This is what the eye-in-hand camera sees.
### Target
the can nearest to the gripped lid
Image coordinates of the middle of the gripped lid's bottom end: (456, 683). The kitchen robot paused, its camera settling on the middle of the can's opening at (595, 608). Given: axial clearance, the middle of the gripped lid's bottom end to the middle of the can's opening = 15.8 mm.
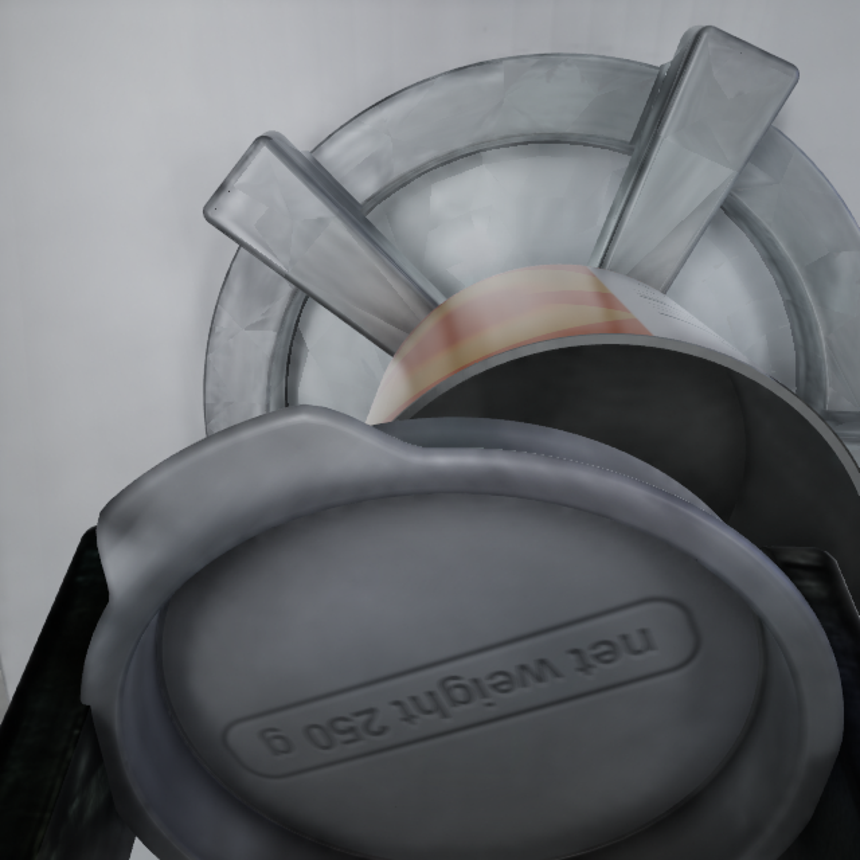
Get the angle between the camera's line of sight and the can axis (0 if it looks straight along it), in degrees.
31 degrees
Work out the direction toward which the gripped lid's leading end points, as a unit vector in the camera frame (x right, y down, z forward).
[0.04, -0.52, 0.86]
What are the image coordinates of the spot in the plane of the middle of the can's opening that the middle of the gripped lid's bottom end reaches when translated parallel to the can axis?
(458, 602)
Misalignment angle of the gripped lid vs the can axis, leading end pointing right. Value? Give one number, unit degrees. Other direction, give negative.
1
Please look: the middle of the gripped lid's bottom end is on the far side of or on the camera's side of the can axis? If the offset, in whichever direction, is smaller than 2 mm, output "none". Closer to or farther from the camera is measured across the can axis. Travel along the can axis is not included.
Camera's side
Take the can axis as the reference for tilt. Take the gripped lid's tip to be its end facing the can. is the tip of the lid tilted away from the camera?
no
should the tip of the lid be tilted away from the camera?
yes
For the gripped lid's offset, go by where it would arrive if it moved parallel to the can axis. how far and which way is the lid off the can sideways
15 mm left
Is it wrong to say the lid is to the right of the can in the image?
Yes
